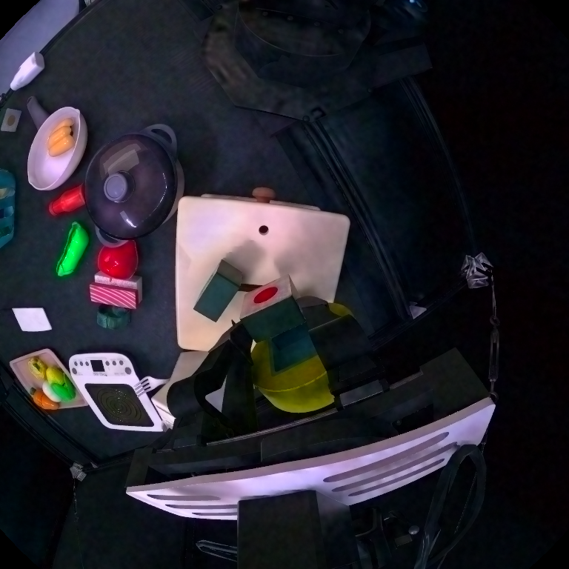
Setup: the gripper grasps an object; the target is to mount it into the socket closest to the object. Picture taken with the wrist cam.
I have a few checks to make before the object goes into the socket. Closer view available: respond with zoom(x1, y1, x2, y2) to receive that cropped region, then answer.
zoom(220, 260, 370, 410)
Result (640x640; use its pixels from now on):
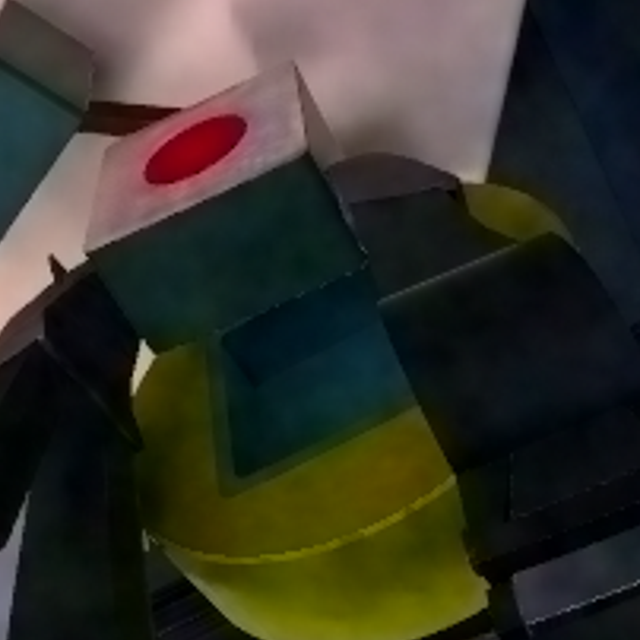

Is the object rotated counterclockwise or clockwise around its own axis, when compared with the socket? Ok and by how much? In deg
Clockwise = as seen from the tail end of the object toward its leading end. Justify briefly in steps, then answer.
Across its leading end, its midline runs from (157, 295) to (356, 207)
Matched to the socket, that would run from (157, 299) to (355, 204)
So it's rolled about 4° clockwise
=> clockwise, 4°

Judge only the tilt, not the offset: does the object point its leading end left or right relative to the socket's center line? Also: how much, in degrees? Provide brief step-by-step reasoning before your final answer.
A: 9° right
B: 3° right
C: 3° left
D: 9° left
Leading end at (255, 252)
20 mm back along its center line: (198, 155)
If it were straight, that would be at (192, 159)
The difference has a component of 7.0 px right
At about 6.35 px/mm, that's 7.0 / 6.35 = 1.1 mm
Its tail end leans asin(1.1 / 20) = 3° that way, so its leading end points left
=> C

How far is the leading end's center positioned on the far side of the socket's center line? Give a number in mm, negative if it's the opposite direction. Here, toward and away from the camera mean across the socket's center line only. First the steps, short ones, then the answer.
Leading end at (255, 252), socket at (332, 348)
Gap along the axis ≈ 13.6 mm
Pushed straight in, it lands at (294, 310)
Its miss has a component of 52.2 px away from the camera
Scale that way ≈ 3.27 px/mm
Offset = 52.2 / 3.27 = 16.0 mm
=> +16.0

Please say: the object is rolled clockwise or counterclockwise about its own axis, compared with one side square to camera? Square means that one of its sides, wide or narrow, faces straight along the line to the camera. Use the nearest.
clockwise
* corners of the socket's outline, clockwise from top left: (219, 336), (415, 230), (474, 360), (235, 482)
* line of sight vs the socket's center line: 56°
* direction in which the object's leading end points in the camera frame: [0.44, 0.82, 0.38]
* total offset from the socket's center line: 16.0 mm
